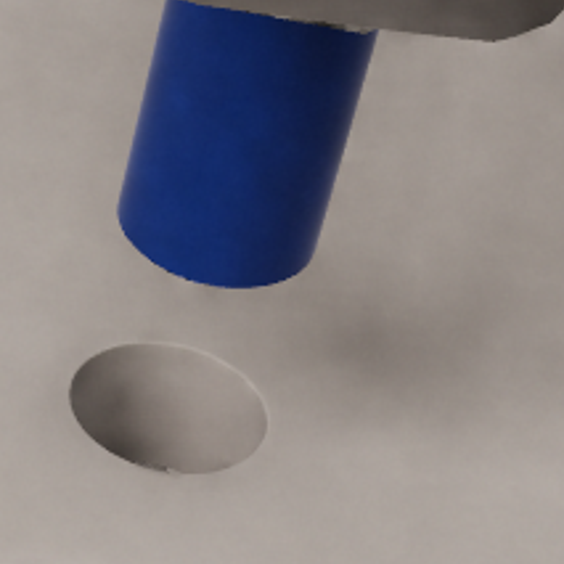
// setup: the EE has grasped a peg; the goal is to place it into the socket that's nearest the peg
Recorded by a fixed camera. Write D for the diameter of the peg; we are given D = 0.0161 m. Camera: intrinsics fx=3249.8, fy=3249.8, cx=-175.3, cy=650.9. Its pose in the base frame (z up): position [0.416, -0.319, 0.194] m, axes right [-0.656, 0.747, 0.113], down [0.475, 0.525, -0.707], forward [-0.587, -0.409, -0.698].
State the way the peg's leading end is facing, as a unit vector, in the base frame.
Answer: [0.00, -0.01, -1.00]

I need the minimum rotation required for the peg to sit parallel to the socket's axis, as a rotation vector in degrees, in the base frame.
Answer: [1, 0, 0]

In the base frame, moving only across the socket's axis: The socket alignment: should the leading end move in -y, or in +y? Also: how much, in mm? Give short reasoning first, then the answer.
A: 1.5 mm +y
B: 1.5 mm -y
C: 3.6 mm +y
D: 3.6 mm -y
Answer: Move right ≈ -0.2 mm, along [-0.47, 0.88, 0.00]
Move away from the camera ≈ 2.9 mm, along [-0.88, -0.47, 0.00]
y: -0.2 × 0.88 + 2.9 × -0.47 = -1.5 mm
Answer: B

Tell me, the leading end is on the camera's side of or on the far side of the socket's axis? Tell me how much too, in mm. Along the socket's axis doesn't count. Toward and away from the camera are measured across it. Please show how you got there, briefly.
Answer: Leading end at [215, 228], socket at [169, 405]
Gap along the axis ≈ 21.0 mm
Pushed straight in, it lands at [166, 427]
Its miss has a component of 22.0 px towards the camera
Scale that way ≈ 7.49 px/mm
Offset = 22.0 / 7.49 = 2.9 mm
Answer: Camera's side, 2.9 mm

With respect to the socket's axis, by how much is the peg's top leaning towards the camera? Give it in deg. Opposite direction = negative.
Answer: 0
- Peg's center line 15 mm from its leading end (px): [256, 73]
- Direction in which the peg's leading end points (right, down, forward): [-0.12, 0.70, 0.70]
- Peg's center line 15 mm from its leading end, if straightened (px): [254, 72]
